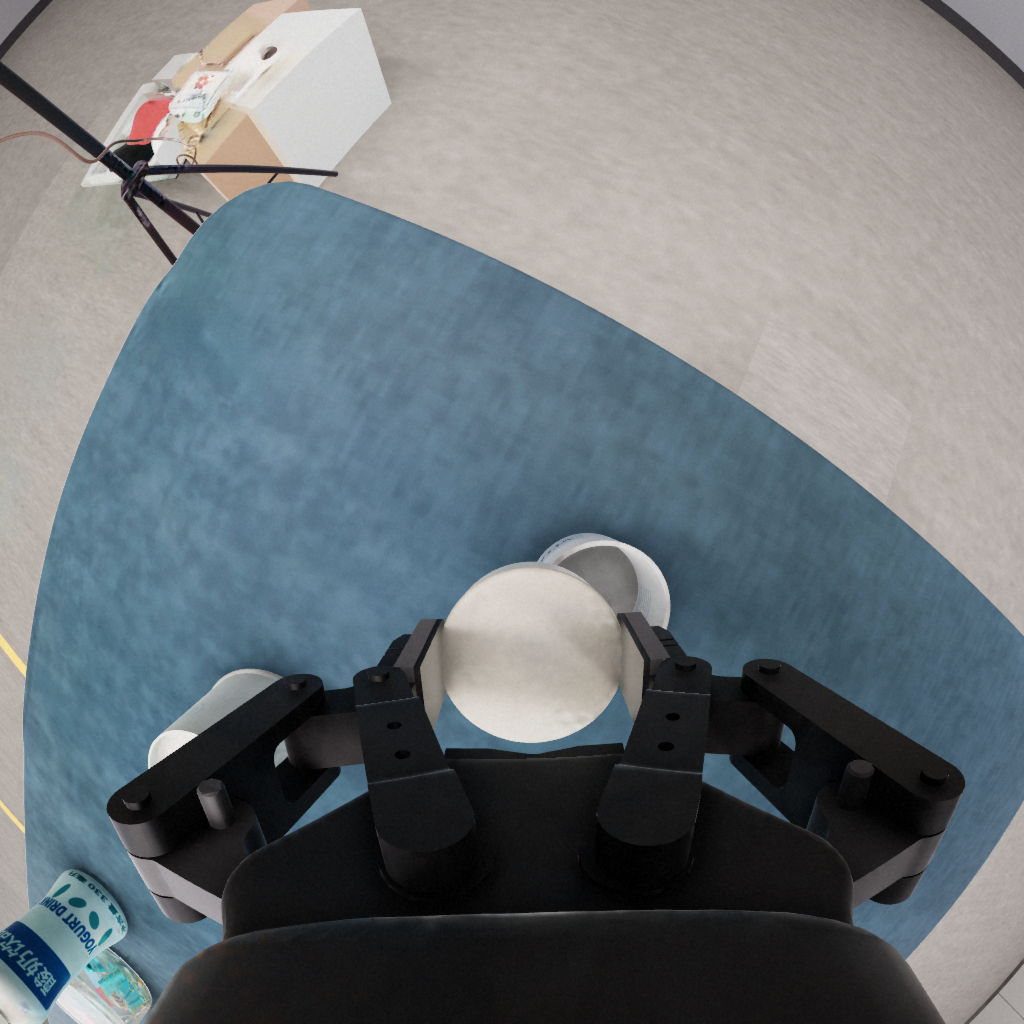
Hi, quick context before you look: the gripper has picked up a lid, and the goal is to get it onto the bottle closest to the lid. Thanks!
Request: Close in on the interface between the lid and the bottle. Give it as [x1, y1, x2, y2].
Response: [290, 410, 760, 880]
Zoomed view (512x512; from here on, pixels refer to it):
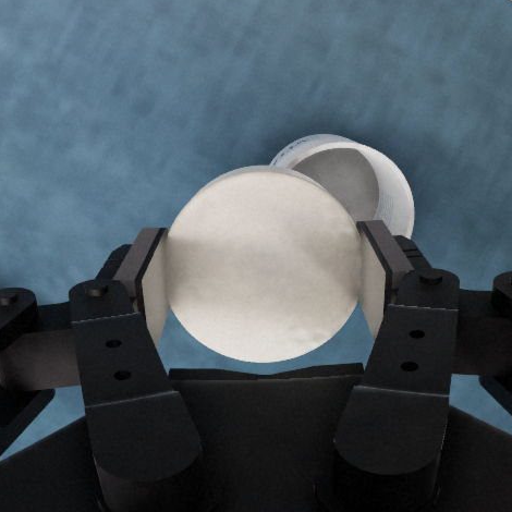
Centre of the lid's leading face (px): (262, 253)
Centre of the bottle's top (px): (341, 218)
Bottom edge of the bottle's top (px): (338, 291)
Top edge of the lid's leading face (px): (263, 164)
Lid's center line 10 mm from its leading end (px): (263, 263)
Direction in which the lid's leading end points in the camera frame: [0.03, -0.03, 1.00]
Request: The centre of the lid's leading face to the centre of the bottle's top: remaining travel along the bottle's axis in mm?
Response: Unclear from nearly end-on: roughly 0 to 16 mm. A look from the side would settle it.
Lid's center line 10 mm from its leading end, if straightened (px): (263, 262)
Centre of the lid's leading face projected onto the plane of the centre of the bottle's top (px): (262, 244)
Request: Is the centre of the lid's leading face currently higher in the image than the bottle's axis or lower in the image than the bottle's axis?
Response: Lower
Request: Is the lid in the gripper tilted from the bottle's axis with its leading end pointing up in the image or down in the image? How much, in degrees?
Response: 1 degree up
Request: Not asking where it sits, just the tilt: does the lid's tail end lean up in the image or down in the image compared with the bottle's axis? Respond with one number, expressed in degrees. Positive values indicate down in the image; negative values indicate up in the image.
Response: +1
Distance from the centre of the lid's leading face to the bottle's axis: 26.2 mm
